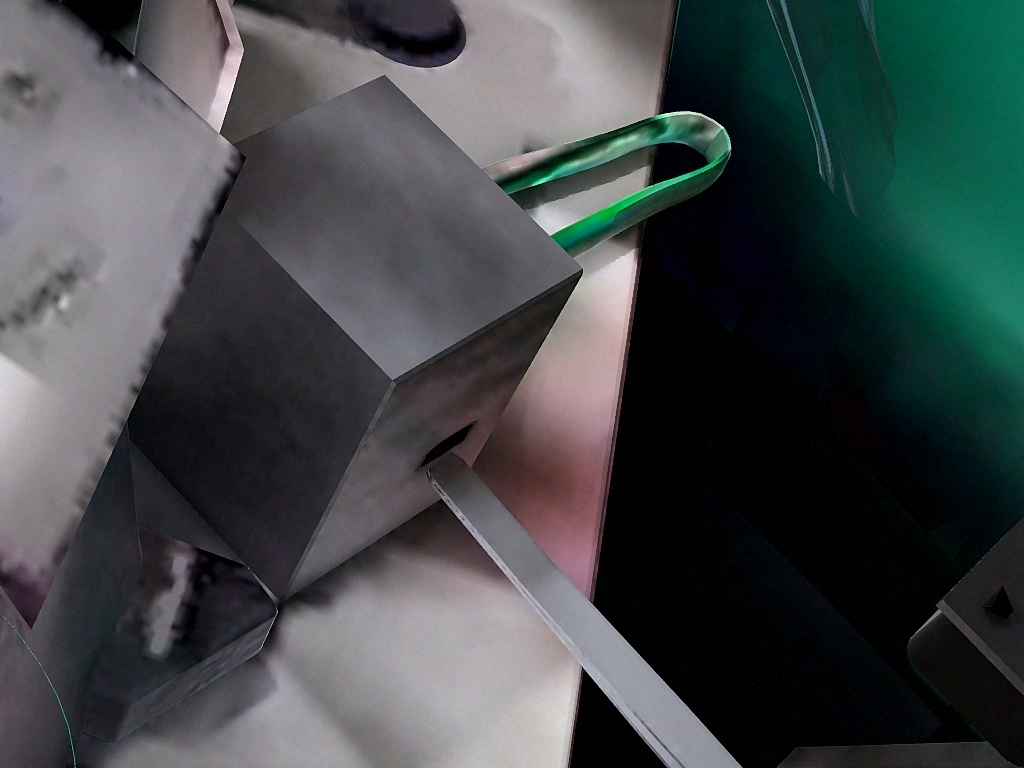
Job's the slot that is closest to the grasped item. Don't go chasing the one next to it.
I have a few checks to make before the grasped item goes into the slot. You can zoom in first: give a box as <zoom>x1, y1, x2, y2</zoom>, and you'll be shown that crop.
<zoom>340, 370, 580, 610</zoom>
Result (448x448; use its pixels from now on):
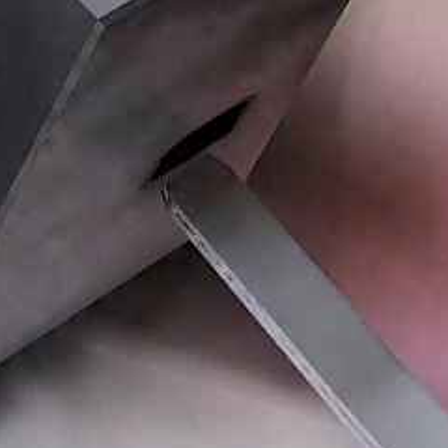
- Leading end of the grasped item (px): (183, 171)
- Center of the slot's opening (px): (199, 139)
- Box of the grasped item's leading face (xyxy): [155, 149, 210, 194]
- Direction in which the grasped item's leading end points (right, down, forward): [-0.67, -0.74, 0.10]
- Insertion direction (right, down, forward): [-0.68, -0.69, 0.25]
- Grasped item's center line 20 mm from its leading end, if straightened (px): (330, 321)
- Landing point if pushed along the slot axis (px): (180, 166)
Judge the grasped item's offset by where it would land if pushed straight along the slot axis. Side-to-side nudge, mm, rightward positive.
3 mm
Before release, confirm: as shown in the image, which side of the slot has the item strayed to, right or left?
Left
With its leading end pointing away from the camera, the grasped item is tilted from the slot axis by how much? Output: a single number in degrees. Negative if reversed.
-9
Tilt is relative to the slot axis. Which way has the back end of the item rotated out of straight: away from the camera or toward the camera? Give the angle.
Away from the camera, 9°
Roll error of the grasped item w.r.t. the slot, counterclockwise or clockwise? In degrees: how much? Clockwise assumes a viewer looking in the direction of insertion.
1° clockwise
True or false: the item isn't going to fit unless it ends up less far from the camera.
True
